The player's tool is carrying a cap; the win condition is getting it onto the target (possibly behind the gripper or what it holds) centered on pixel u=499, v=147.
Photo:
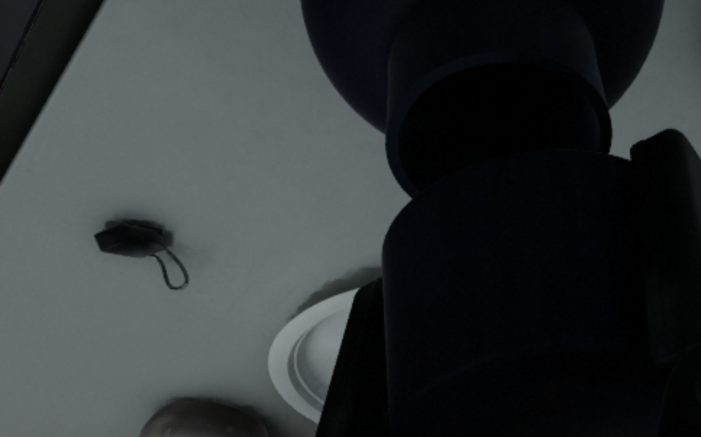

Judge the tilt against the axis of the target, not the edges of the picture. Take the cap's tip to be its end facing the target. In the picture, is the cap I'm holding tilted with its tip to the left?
Yes

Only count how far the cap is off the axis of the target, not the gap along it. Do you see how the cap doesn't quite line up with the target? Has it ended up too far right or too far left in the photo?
It's ended up too far right.

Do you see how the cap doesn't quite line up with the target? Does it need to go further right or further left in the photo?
It needs to go further left.

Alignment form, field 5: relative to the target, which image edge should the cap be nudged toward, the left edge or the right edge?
Left edge

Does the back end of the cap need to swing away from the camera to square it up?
No

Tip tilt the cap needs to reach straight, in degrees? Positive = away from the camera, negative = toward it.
+9°

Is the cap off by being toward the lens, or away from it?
Toward the lens, 0.6 mm.

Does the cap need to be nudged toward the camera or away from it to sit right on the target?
Away from it
